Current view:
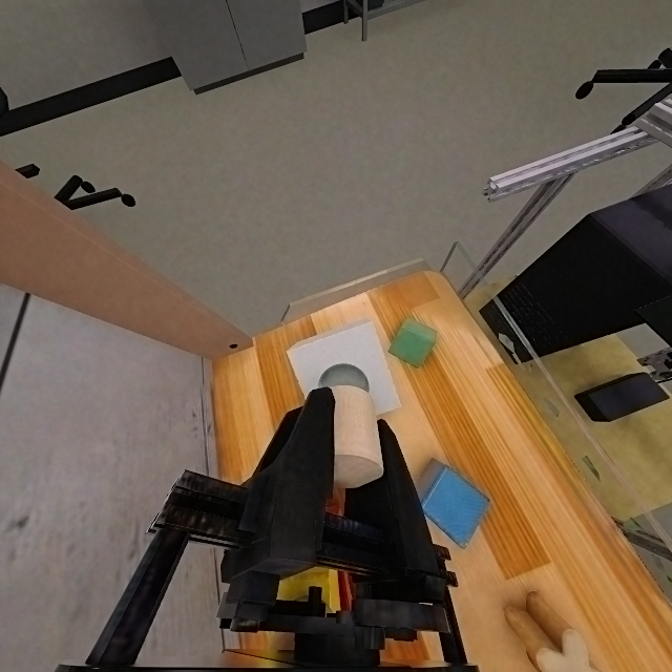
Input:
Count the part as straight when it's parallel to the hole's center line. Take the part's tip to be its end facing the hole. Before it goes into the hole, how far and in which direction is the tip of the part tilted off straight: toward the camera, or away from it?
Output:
28° toward the camera

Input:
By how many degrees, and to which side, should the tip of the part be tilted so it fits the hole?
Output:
2° to the left

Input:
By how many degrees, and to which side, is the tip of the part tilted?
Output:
2° to the right
